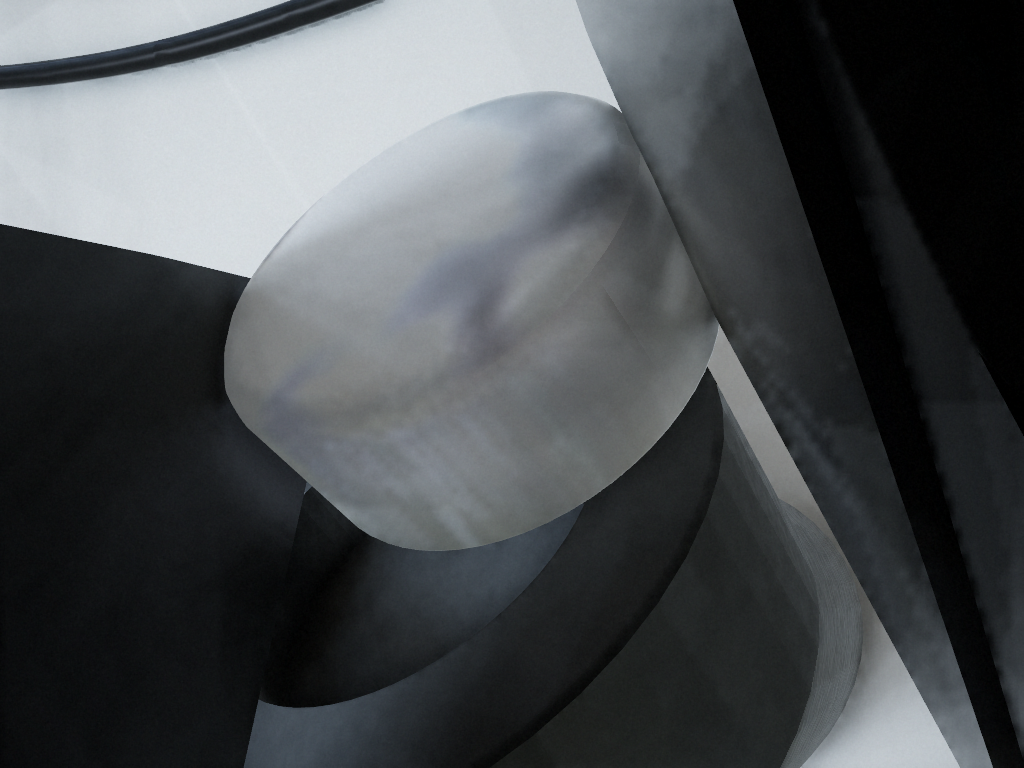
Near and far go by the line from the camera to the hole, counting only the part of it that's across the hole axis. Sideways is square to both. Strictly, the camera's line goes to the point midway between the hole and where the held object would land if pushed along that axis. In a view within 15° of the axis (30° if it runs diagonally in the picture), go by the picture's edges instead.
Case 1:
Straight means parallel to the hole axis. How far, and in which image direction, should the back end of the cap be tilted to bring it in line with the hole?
3.5° to the right
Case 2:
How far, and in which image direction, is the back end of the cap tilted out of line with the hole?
3.5° to the left
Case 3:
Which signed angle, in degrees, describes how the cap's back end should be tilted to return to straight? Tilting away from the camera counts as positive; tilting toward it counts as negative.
+9.7°
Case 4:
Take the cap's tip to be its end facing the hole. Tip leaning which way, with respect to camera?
Away from the camera.
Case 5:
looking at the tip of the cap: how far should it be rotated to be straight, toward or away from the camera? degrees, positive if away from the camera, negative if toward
-9.7°
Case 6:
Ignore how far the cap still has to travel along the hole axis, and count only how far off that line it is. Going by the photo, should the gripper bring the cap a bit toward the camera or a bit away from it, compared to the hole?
A bit away from the camera, 10.8 mm.
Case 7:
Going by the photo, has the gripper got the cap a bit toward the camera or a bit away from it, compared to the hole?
A bit toward the camera, 10.8 mm.
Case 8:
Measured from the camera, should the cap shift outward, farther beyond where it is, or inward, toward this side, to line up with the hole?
Outward
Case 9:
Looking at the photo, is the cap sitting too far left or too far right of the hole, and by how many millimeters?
Too far right, 18.2 mm
